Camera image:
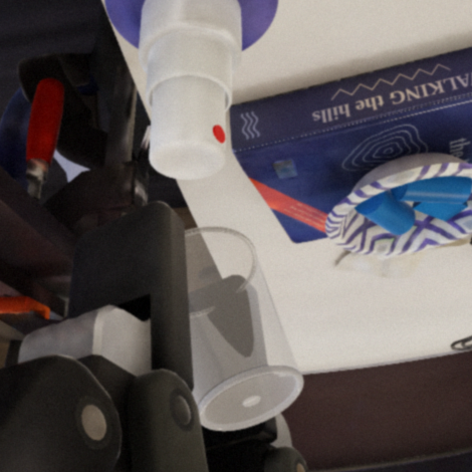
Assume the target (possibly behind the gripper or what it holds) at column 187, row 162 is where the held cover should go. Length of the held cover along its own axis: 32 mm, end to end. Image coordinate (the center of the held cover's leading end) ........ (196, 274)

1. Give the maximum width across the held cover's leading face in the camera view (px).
127
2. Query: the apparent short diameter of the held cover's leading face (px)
83
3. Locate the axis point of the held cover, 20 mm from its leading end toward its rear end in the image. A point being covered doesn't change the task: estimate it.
(229, 350)
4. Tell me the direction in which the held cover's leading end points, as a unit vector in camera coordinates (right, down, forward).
[-0.32, -0.47, 0.82]
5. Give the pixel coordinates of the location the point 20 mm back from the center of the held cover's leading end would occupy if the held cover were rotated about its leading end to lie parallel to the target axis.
(196, 371)
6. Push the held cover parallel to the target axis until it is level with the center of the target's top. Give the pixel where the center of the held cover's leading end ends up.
(196, 158)
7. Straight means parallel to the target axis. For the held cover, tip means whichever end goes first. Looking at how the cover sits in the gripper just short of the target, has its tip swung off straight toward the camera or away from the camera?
Its tip has swung 23.8° away from the camera.
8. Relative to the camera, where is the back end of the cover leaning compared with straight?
Toward the camera
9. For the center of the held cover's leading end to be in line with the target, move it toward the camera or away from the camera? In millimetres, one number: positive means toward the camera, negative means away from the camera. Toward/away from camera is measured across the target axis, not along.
-2
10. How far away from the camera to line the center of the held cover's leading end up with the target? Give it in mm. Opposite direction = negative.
2
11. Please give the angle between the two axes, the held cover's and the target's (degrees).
28.6
